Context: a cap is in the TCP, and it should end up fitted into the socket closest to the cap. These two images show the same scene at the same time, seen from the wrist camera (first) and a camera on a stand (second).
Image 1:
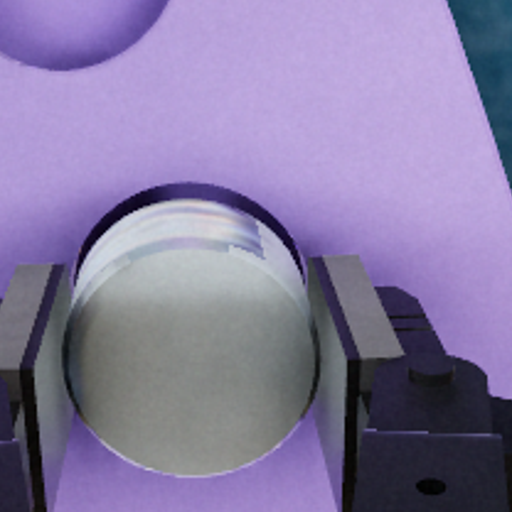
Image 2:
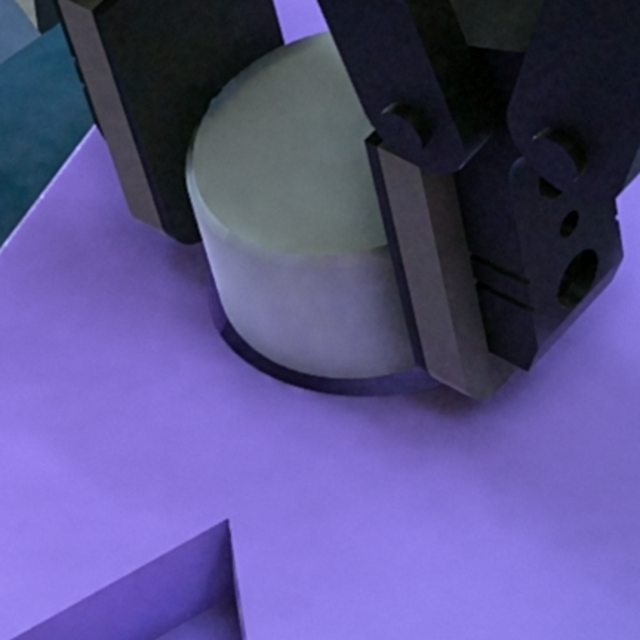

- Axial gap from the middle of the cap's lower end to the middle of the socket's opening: 4 mm
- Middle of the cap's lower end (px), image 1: [190, 313]
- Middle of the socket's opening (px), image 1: [190, 307]
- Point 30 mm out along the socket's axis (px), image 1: [193, 358]
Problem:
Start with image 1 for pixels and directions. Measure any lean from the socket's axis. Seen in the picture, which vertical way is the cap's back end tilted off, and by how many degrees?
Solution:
Down, 11°
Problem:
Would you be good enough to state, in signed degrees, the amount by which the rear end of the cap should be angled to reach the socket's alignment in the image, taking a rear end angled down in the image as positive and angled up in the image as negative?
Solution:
-11°
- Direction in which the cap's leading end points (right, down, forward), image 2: [0.24, 0.67, 0.70]
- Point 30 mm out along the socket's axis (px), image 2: [362, 57]
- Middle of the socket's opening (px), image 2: [373, 280]
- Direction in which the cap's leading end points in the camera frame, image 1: [0.00, -0.27, 0.96]
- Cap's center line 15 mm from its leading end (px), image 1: [192, 357]
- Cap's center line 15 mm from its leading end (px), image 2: [348, 158]
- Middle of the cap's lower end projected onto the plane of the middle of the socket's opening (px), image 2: [372, 280]
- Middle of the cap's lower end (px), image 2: [370, 253]
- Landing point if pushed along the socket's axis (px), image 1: [190, 308]
